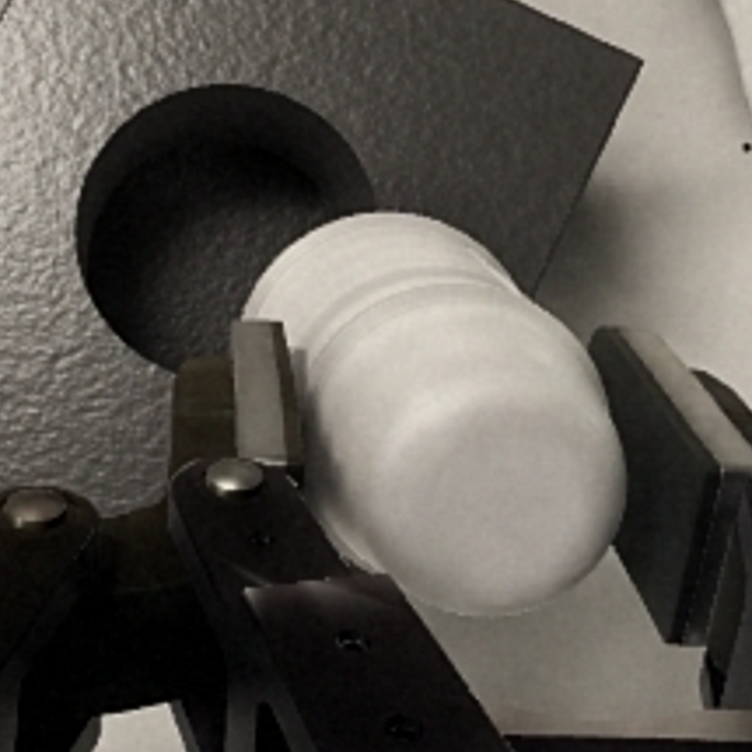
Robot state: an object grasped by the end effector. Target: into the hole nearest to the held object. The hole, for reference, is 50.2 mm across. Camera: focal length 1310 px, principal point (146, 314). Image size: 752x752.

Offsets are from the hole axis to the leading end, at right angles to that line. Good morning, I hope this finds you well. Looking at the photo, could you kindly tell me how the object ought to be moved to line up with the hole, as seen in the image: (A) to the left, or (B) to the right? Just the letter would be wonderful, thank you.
A
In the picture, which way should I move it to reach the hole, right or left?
left
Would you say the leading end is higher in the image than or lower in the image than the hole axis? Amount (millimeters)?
22.1 mm lower
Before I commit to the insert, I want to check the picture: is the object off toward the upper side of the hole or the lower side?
It's off toward the lower side in the picture.
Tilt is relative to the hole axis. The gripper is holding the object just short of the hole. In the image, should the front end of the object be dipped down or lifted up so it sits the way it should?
down
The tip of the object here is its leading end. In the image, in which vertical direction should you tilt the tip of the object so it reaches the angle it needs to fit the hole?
Down
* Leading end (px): (381, 358)
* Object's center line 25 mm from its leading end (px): (410, 395)
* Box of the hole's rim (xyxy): [74, 84, 378, 382]
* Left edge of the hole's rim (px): (74, 231)
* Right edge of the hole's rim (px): (379, 230)
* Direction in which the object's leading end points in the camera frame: [0.02, -0.17, 0.99]
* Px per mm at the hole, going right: 6.1
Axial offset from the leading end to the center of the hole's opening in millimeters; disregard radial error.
Hard to tell from nearly end-on: roughly 0 to 12 mm. A side view would settle it.
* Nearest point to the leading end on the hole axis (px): (229, 219)
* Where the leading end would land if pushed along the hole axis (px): (372, 364)
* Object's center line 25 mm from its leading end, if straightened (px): (412, 339)
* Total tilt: 17°
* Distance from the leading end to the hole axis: 32.2 mm
